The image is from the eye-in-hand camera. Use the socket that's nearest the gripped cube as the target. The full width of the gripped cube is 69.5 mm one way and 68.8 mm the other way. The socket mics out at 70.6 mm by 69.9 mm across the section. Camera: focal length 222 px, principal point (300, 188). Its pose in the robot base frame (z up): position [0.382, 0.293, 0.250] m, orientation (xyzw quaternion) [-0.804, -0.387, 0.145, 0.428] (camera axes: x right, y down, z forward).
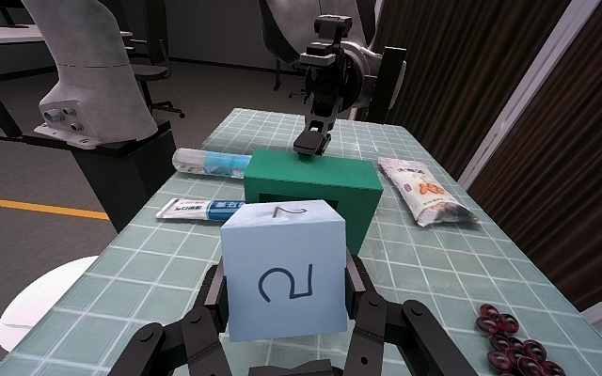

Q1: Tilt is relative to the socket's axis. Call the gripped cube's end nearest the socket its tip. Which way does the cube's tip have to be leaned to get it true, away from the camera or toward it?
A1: Toward
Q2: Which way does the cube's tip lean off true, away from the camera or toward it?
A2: Away
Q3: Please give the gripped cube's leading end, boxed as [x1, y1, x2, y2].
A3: [243, 199, 326, 280]
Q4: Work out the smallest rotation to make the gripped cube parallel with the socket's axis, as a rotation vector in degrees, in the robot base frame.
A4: [21, 22, -3]
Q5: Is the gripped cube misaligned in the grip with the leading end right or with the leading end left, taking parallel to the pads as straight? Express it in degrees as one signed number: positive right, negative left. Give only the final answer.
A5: 0
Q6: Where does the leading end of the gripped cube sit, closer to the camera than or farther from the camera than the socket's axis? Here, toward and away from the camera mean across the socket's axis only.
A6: Closer
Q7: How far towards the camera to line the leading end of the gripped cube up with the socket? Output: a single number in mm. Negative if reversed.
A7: -3.3
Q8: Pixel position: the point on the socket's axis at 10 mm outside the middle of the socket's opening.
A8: (295, 232)
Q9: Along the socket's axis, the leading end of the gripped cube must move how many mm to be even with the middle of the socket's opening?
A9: 23.1 mm
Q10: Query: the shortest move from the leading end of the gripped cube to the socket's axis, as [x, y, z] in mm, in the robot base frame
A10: [5.3, 5.5, -3.3]
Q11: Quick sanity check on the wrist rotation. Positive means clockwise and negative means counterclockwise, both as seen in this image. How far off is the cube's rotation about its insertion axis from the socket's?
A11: -7°
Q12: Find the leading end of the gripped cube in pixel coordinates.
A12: (286, 240)
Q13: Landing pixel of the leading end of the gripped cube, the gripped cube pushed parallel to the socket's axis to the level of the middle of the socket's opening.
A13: (288, 221)
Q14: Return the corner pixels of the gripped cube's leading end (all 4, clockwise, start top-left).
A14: (243, 203), (323, 199), (326, 273), (248, 280)
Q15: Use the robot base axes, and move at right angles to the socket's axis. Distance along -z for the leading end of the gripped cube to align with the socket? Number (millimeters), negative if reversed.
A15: 3.3
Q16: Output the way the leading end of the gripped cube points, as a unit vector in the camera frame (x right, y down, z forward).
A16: [-0.07, -0.11, 0.99]
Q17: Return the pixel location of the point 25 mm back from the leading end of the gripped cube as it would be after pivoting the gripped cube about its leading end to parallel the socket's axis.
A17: (283, 264)
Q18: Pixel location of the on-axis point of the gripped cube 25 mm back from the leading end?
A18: (286, 251)
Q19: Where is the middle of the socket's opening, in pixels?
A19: (295, 224)
